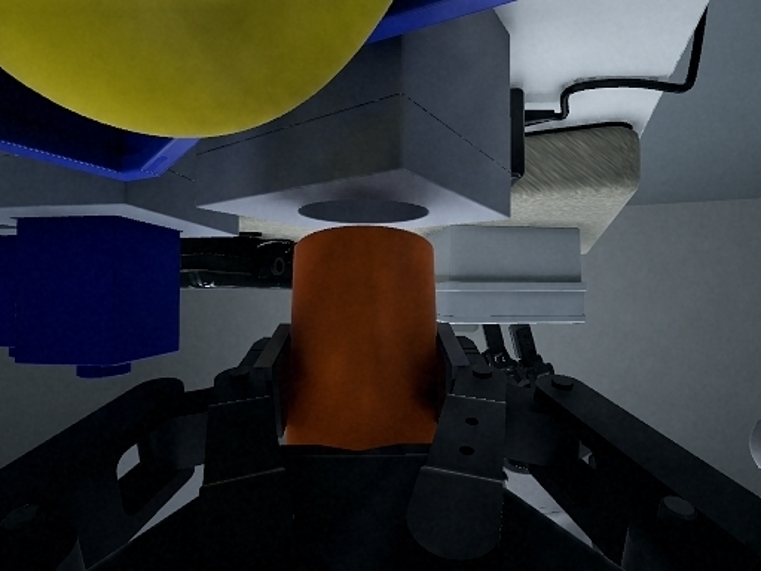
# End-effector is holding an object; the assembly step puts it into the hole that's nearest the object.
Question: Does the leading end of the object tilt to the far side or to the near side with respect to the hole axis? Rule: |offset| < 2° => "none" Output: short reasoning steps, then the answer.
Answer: If it were straight, the object would be seen about 85° from end-on
It's seen about 71° from end-on
Its rear end leans 85 - 71 = 14° to the near side, so its leading end points to the far side
So: far side
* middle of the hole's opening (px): (363, 213)
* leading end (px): (364, 251)
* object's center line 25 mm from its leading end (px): (364, 321)
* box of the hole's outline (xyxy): [297, 199, 428, 223]
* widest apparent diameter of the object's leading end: 139 px
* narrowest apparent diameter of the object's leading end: 47 px
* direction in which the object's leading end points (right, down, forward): [-0.01, -0.97, 0.26]
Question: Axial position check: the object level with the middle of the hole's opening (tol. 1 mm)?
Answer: no
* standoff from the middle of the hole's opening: 17.6 mm
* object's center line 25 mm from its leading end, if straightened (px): (364, 322)
